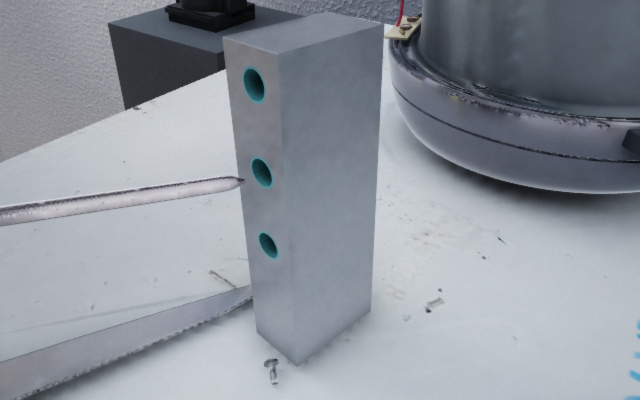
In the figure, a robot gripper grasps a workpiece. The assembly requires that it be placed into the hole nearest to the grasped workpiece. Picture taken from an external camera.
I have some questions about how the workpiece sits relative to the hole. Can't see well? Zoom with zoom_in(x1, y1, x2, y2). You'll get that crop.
zoom_in(150, 110, 320, 280)
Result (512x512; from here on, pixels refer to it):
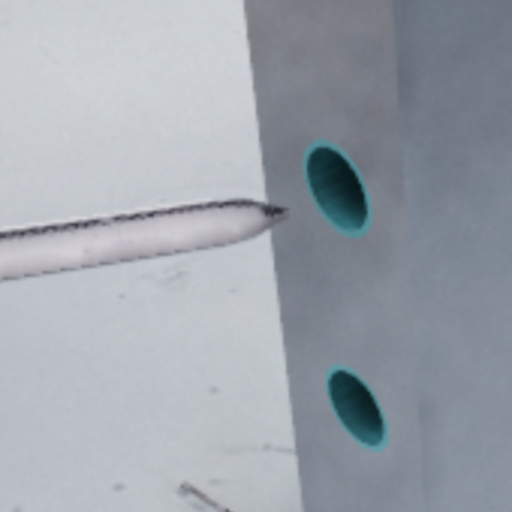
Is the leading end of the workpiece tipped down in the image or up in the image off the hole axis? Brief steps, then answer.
Leading end at [287, 213]
20 mm back along its center line: [71, 242]
If it were straight, that would be at [89, 301]
The difference has a component of 60.8 px up in the image
At about 12.35 px/mm, that's 60.8 / 12.35 = 4.9 mm
Its back end leans asin(4.9 / 20) = 14° that way, so its leading end points down in the image
Final answer: Down
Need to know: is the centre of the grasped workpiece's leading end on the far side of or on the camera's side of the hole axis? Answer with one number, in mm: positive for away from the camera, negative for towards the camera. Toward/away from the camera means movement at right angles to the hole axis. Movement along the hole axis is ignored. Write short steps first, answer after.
Leading end at [287, 213], hole at [336, 189]
Gap along the axis ≈ 7.1 mm
Pushed straight in, it lands at [349, 185]
Its miss has a component of 13.0 px towards the camera
Scale that way ≈ 5.63 px/mm
Offset = 13.0 / 5.63 = 2.3 mm
Final answer: -2.3
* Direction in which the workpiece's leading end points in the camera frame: [0.79, -0.14, 0.60]
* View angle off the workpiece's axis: 61°
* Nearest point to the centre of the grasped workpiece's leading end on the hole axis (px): [275, 217]
